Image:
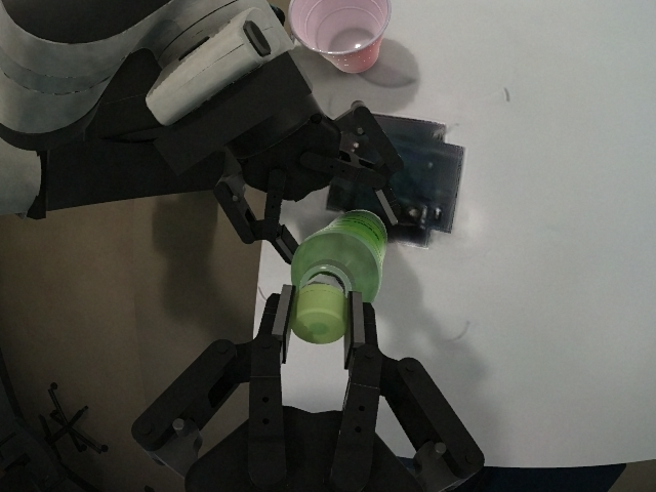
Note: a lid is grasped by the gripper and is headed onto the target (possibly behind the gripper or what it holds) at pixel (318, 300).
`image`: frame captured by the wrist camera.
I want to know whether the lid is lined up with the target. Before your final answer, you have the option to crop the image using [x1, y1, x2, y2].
[250, 260, 360, 370]
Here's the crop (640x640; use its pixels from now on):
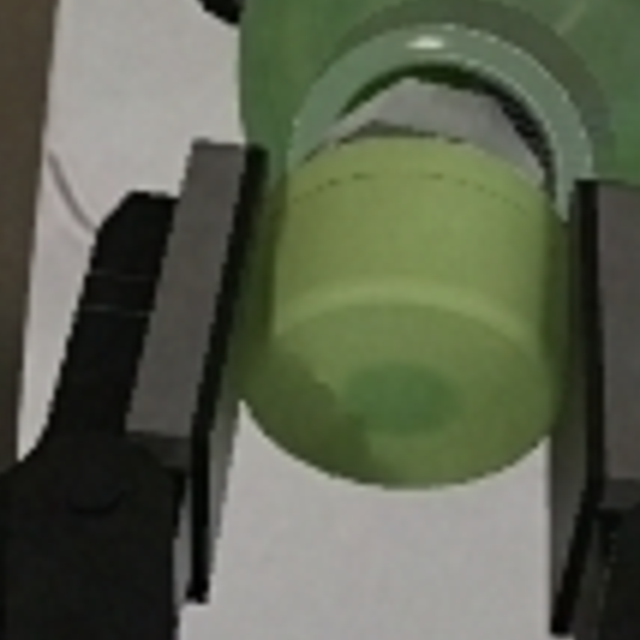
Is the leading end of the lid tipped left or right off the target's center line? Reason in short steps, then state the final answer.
Leading end at (410, 249)
10 mm back along its center line: (404, 330)
If it were straight, that would be at (386, 289)
The difference has a component of 15.4 px right
At about 11.04 px/mm, that's 15.4 / 11.04 = 1.4 mm
Its rear end leans asin(1.4 / 10) = 8° that way, so its leading end points left
Final answer: Left
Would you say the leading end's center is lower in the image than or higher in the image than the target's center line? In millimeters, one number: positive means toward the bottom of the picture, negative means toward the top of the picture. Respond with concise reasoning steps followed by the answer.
Leading end at (410, 249), target at (399, 236)
Gap along the axis ≈ 8.3 mm
Pushed straight on, it lands at (429, 219)
Its miss has a component of 18.3 px toward the top of the picture
Scale that way ≈ 9.64 px/mm
Offset = 18.3 / 9.64 = 1.9 mm
Final answer: -1.9
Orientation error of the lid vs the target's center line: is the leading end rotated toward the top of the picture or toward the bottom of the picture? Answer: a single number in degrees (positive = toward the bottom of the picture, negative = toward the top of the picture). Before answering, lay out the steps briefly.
Leading end at (410, 249)
10 mm back along its center line: (404, 330)
If it were straight, that would be at (386, 289)
The difference has a component of 44.6 px toward the bottom of the picture
At about 10.34 px/mm, that's 44.6 / 10.34 = 4.3 mm
Its rear end leans asin(4.3 / 10) = 25° that way, so its leading end points toward the top of the picture
Final answer: -25
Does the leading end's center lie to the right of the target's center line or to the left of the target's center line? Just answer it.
Right
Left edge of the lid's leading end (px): (256, 253)
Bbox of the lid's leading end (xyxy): [255, 136, 568, 351]
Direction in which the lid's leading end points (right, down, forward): [0.04, -0.60, 0.80]
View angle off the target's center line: 24°
